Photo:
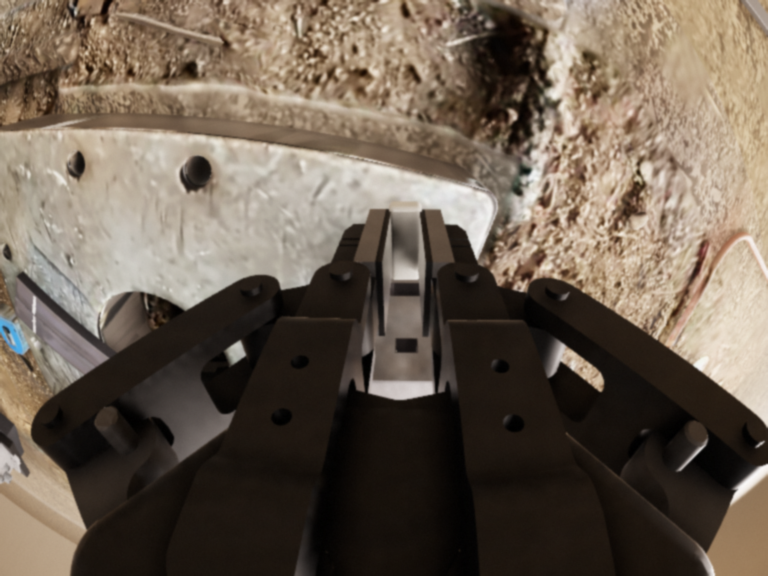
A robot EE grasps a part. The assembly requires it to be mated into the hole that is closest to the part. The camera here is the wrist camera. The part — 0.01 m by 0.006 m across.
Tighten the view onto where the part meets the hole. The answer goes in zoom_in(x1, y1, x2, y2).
zoom_in(320, 130, 530, 340)
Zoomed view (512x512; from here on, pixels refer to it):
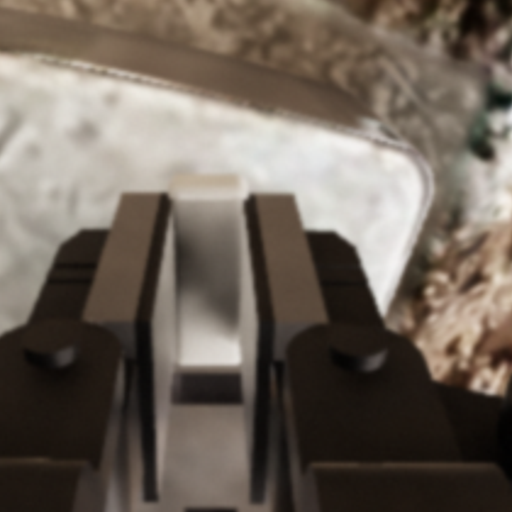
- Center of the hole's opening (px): [211, 388]
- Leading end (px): [208, 356]
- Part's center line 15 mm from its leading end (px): [208, 267]
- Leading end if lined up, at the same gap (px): [211, 327]
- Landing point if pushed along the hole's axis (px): [207, 419]
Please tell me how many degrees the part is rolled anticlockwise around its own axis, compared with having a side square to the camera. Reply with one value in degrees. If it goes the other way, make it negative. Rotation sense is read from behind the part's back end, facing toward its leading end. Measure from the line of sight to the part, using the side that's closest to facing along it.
-1
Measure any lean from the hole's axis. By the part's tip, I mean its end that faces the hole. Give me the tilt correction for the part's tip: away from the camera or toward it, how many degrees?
Toward the camera, 8°
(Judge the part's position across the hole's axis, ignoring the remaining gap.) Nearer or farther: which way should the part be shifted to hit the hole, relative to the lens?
Farther
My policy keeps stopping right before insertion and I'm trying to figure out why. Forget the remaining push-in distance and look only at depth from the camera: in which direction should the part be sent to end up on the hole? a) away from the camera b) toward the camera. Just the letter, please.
a
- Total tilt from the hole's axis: 8 degrees
